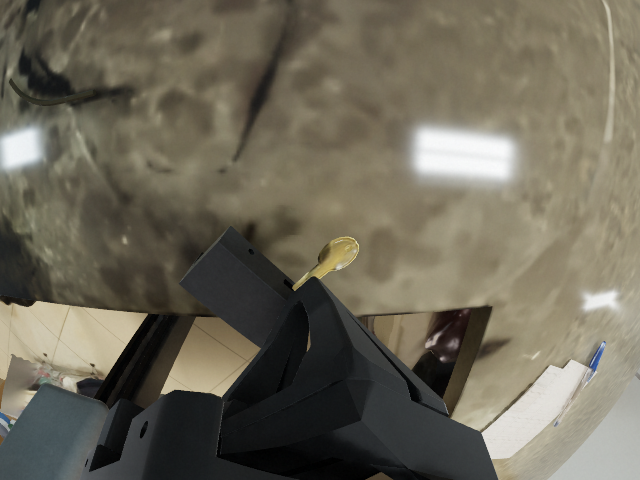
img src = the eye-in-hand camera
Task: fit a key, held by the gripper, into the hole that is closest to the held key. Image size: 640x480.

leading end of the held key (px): (296, 290)
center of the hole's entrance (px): (295, 290)
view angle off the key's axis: 64.8°
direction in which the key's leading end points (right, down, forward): [-0.71, 0.65, 0.27]
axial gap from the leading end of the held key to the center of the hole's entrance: 0.40 cm
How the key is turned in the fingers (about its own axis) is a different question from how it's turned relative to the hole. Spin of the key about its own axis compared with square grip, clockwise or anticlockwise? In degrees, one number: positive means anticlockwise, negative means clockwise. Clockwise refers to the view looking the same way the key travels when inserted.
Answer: 25.5
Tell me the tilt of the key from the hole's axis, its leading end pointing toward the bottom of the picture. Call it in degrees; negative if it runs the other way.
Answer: 5.9
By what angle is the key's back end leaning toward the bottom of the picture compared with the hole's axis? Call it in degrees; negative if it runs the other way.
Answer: -5.9
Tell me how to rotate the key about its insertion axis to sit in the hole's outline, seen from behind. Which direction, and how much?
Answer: Clockwise, 32.2 degrees
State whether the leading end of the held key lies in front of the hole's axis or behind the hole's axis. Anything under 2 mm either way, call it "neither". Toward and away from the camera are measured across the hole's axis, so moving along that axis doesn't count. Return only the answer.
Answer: in front
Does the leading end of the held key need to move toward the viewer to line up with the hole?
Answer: no
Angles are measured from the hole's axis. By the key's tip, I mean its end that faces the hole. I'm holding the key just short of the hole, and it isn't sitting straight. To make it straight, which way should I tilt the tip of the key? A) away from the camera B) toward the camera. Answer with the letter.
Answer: A
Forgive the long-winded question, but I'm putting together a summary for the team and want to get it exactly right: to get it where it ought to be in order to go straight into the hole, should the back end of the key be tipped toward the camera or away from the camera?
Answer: Toward
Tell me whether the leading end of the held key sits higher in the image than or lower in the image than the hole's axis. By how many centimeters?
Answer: lower, 0.04 cm
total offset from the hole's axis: 0.52 cm
